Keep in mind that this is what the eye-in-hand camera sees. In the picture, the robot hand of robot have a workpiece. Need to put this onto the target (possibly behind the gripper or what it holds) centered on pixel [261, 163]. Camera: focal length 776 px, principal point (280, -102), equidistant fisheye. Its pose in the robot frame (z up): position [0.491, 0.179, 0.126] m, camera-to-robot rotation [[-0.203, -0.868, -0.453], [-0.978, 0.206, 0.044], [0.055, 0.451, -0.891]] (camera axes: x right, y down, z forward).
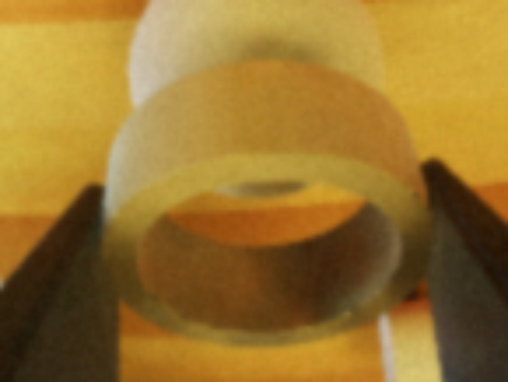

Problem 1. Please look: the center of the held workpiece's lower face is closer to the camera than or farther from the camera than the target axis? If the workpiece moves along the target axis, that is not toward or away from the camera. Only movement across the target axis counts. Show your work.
Leading end at (263, 175), target at (261, 163)
Gap along the axis ≈ 4.4 mm
Pushed straight on, it lands at (262, 152)
Its miss has a component of 10.4 px closer to the camera
Scale that way ≈ 4.88 px/mm
Offset = 10.4 / 4.88 = 2.1 mm
Final answer: Closer
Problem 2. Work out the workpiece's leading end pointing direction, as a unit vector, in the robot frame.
[0.01, 0.01, -1.00]
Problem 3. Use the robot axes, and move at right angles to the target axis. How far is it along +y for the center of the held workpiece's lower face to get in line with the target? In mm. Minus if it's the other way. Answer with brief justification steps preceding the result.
Move right ≈ -0.1 mm, along [-0.18, -0.98, 0.00]
Move farther from the camera ≈ 2.1 mm, along [-0.98, 0.18, 0.00]
y: -0.1 × -0.98 + 2.1 × 0.18 = 0.5 mm
Final answer: 0.5
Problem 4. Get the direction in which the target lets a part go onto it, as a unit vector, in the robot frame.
[0.00, 0.00, -1.00]
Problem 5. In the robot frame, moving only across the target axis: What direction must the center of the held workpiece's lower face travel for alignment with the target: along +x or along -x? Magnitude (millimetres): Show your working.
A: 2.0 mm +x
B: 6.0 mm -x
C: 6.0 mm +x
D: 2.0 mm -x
Move right ≈ -0.1 mm, along [-0.18, -0.98, 0.00]
Move farther from the camera ≈ 2.1 mm, along [-0.98, 0.18, 0.00]
x: -0.1 × -0.18 + 2.1 × -0.98 = -2.0 mm
Final answer: D
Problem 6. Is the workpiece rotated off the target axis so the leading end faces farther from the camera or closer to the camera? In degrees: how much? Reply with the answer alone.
Closer, 1°
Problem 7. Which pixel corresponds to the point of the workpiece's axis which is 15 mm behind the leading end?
(269, 264)
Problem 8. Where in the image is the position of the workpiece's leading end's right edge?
(413, 163)
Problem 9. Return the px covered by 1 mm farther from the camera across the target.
4.8
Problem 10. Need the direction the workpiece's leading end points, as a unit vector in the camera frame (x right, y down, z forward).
[-0.07, -0.46, 0.89]
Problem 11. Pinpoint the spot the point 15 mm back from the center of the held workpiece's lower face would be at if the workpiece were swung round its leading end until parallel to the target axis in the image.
(268, 263)
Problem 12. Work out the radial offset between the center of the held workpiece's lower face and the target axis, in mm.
2.1 mm
